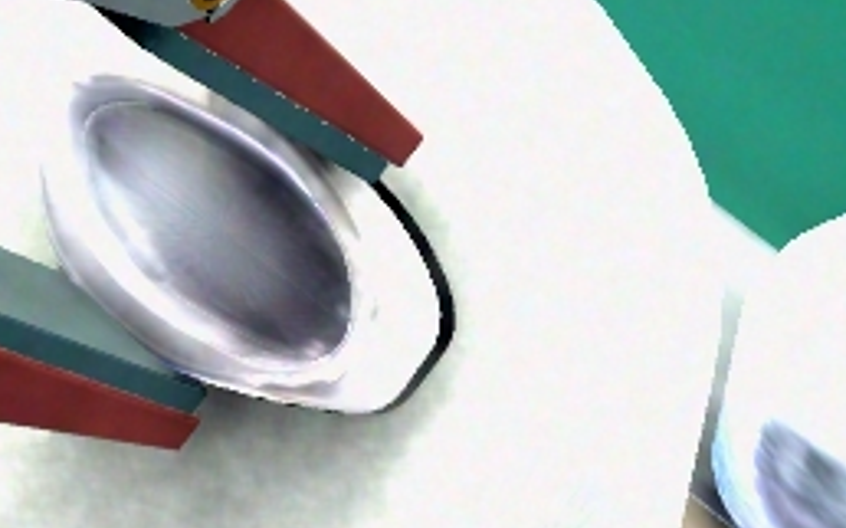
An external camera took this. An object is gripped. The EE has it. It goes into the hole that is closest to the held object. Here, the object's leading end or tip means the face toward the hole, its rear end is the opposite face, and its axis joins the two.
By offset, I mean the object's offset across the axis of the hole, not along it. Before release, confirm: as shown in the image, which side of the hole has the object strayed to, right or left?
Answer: Right
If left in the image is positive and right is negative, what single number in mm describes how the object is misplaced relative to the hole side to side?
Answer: -1.2 mm
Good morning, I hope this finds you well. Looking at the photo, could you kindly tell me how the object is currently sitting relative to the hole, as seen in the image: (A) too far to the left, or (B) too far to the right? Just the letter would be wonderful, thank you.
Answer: B
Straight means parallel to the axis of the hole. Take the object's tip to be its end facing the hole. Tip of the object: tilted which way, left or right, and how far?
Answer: 5° to the right
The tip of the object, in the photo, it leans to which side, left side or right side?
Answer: right
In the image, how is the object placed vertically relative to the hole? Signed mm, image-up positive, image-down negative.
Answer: -1.7 mm
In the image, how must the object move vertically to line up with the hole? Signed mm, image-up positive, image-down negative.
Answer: +1.7 mm
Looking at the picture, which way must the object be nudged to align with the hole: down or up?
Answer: Up
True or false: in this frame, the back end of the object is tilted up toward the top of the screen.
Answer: False
